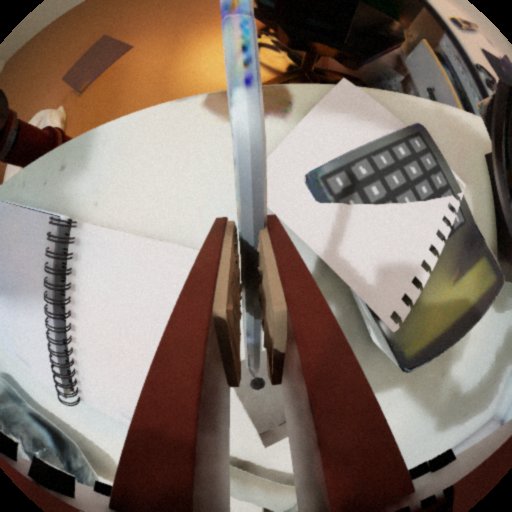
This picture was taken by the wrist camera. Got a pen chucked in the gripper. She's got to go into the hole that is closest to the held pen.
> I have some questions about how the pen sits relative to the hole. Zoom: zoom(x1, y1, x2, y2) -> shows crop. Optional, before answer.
zoom(210, 330, 310, 430)
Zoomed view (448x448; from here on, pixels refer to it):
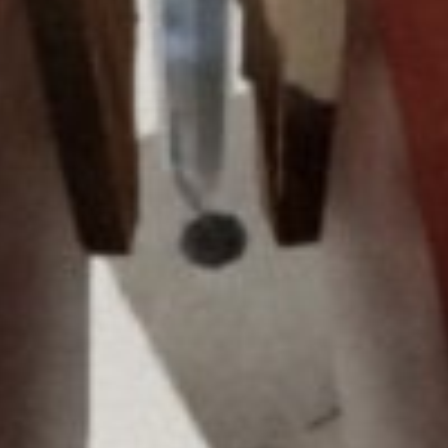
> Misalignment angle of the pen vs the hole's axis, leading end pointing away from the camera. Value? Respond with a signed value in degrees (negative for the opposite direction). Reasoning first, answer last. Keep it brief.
Leading end at (200, 210)
30 mm back along its center line: (191, 79)
If it were straight, that would be at (157, 47)
The difference has a component of 35.9 px nearer to the camera
At about 7.15 px/mm, that's 35.9 / 7.15 = 5.0 mm
Its back end leans asin(5.0 / 30) = 10° that way, so its leading end points further from the camera
So: +10
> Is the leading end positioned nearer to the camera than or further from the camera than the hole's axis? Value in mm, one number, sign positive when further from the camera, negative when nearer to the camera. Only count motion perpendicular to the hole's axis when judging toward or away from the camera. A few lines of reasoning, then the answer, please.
Leading end at (200, 210), hole at (213, 239)
Gap along the axis ≈ 11.4 mm
Pushed straight in, it lands at (213, 257)
Its miss has a component of 16.9 px nearer to the camera
Scale that way ≈ 6.2 px/mm
Offset = 16.9 / 6.2 = 2.7 mm
So: -2.7
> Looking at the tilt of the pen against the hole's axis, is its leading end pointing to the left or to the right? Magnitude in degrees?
5 degrees left
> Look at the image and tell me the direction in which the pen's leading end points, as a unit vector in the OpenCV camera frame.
[0.03, 0.83, 0.56]
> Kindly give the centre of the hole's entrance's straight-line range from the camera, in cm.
14.0 cm
